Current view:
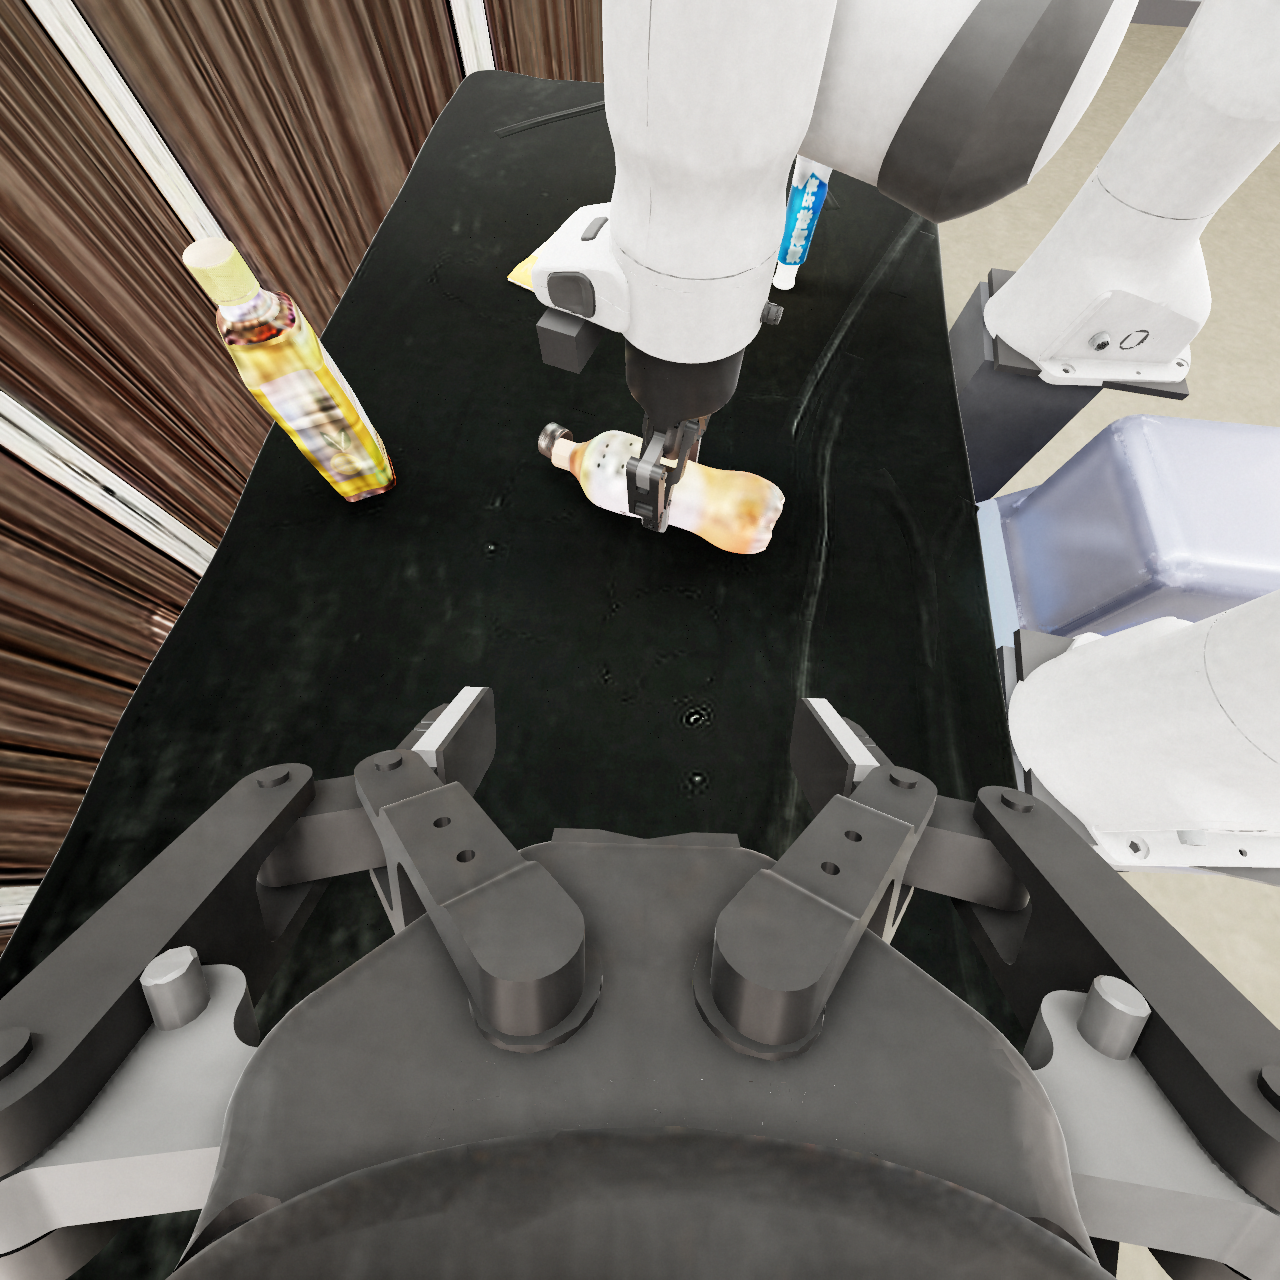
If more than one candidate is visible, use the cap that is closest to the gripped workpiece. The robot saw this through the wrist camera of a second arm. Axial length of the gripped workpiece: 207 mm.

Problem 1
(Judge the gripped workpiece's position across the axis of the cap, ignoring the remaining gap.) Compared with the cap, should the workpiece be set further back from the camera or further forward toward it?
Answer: Further back
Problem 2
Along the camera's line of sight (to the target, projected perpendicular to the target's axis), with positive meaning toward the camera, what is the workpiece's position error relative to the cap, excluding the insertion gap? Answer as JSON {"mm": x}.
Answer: {"mm": 14.9}
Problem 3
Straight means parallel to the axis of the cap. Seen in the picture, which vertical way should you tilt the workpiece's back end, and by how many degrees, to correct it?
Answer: Down, 10°
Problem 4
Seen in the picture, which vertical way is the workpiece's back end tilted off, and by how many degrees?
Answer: Up, 10°
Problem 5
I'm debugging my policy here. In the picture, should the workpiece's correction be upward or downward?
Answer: Upward
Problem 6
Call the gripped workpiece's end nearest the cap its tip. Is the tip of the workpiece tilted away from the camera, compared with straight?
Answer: No
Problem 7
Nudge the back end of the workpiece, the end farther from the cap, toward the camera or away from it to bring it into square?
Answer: Toward the camera
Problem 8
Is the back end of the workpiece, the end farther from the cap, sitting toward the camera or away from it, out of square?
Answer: Away from it
